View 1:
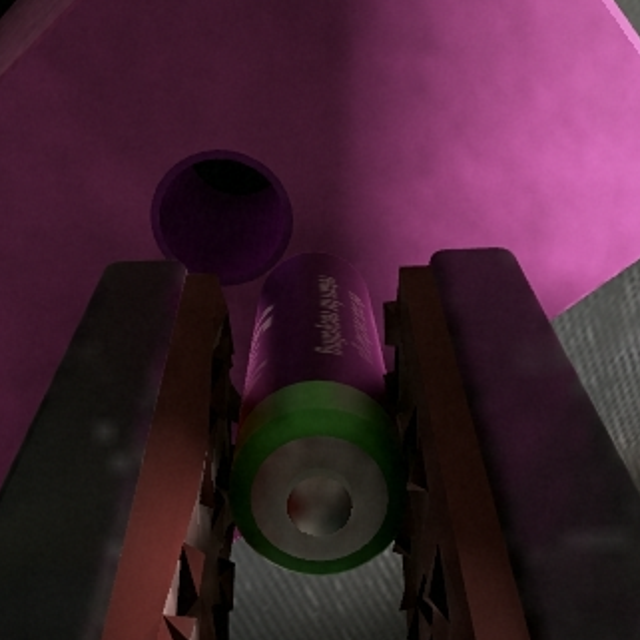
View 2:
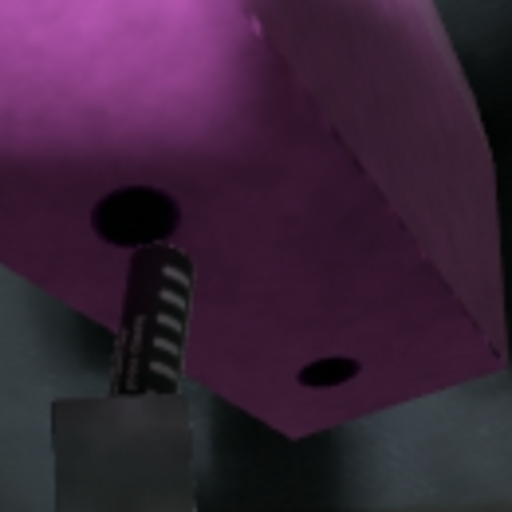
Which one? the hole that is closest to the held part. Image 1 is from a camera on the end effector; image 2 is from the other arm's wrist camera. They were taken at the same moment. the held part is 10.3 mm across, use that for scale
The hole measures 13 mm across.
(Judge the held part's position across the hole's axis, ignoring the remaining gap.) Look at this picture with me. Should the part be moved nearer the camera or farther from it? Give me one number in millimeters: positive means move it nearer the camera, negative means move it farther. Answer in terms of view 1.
+1.8 mm
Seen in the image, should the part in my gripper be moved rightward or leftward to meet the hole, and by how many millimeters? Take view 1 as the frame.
Leftward, 10.0 mm
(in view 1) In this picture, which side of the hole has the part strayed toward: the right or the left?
It has strayed toward the right.
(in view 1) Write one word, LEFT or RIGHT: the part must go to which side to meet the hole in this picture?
LEFT
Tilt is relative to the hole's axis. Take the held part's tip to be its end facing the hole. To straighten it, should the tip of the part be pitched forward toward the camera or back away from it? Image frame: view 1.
The tip should be pitched forward toward the camera.
